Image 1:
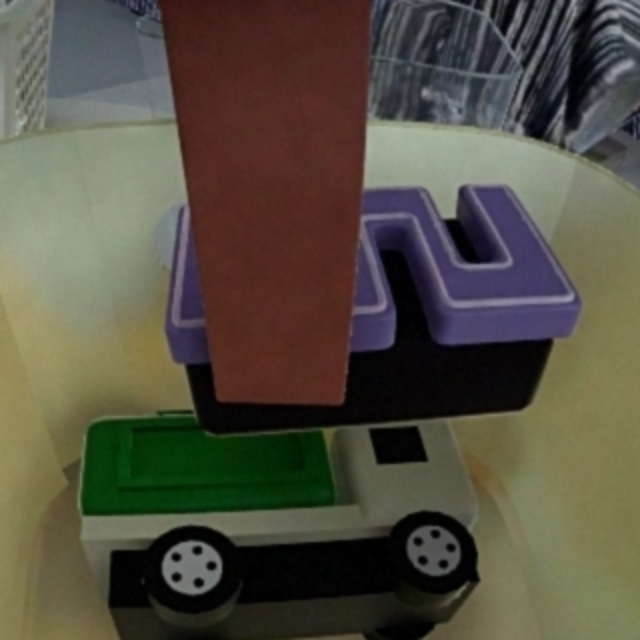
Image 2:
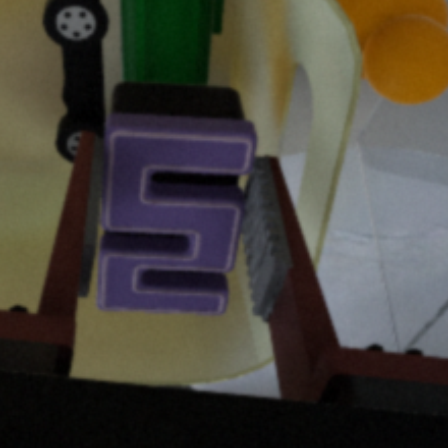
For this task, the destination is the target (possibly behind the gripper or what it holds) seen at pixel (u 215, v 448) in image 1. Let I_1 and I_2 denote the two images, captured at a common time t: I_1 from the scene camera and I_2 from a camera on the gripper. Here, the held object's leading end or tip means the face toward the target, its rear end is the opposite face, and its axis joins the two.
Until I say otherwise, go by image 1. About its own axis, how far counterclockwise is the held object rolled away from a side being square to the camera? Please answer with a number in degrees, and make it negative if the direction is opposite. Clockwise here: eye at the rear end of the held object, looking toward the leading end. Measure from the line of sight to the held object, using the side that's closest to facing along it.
+10

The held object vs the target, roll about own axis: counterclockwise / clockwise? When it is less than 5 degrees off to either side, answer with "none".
none

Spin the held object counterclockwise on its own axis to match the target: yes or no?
Yes

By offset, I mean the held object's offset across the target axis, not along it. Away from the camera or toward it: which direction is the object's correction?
Toward the camera.

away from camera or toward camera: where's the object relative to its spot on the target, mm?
away from camera, 6 mm

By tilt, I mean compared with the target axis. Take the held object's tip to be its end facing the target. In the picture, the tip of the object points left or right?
right

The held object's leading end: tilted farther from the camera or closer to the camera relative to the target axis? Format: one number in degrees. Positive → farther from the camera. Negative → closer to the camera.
+1
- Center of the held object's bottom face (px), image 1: (359, 361)
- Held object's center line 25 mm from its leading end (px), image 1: (362, 261)
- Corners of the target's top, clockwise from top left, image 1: (119, 418), (306, 411), (319, 479), (115, 487)
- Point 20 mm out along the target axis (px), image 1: (215, 388)
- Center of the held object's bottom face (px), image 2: (167, 167)
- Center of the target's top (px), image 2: (166, 44)
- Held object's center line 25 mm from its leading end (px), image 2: (170, 219)
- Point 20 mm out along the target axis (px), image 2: (168, 81)
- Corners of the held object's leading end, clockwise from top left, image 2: (115, 77), (237, 84), (211, 244), (106, 239)
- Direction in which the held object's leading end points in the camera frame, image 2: [-0.02, -0.52, 0.85]
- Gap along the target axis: 26 mm
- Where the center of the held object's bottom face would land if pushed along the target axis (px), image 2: (164, 114)
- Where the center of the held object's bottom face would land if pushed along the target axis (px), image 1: (340, 442)
